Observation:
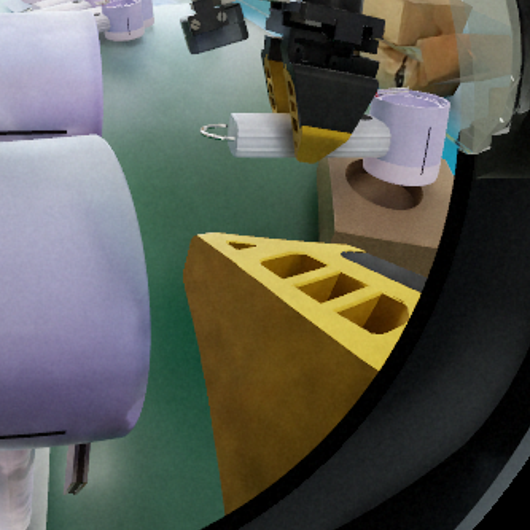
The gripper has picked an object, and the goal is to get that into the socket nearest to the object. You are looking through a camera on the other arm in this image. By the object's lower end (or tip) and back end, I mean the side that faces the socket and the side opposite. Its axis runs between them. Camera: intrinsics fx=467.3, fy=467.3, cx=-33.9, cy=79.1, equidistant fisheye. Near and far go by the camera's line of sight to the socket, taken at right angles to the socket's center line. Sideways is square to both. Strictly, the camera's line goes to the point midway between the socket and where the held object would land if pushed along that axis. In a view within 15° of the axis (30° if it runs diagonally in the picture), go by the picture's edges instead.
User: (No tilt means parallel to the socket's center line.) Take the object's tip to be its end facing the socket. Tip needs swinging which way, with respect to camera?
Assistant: Away from the camera.

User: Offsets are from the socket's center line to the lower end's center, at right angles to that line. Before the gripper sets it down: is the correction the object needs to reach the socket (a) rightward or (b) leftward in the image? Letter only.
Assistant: b

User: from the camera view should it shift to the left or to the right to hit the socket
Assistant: to the left

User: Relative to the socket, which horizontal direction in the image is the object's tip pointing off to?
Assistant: Right

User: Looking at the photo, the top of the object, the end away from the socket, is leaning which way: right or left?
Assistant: left
